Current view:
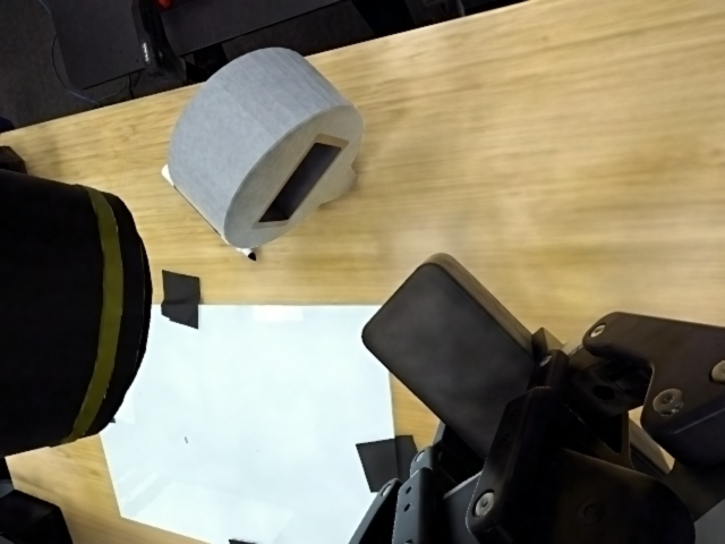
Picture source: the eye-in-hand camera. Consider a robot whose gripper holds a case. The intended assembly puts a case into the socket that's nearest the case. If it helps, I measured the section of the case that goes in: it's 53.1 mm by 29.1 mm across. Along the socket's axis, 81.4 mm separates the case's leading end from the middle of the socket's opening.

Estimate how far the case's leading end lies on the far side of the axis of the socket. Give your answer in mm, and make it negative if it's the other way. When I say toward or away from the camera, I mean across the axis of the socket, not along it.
-33
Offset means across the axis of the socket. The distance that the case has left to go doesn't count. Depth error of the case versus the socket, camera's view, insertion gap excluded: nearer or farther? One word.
nearer
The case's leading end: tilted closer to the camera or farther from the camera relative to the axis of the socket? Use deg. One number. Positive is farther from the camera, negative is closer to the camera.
4
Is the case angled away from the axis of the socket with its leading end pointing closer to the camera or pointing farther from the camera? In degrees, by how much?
Farther, 4 degrees
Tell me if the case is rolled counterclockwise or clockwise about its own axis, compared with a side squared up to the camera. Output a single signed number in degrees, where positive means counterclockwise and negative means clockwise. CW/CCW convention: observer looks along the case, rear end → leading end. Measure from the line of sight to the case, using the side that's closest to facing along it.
21
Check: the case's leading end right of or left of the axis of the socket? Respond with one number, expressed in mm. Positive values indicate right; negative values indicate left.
-2
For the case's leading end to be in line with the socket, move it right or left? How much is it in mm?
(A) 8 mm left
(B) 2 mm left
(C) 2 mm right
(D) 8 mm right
C
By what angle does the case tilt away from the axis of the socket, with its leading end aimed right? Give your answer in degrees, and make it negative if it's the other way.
-1
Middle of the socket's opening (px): [300, 185]
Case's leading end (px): [397, 289]
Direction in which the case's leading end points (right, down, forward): [-0.71, -0.69, 0.16]
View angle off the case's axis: 87 degrees
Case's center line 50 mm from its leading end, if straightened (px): [475, 368]
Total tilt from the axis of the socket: 4 degrees
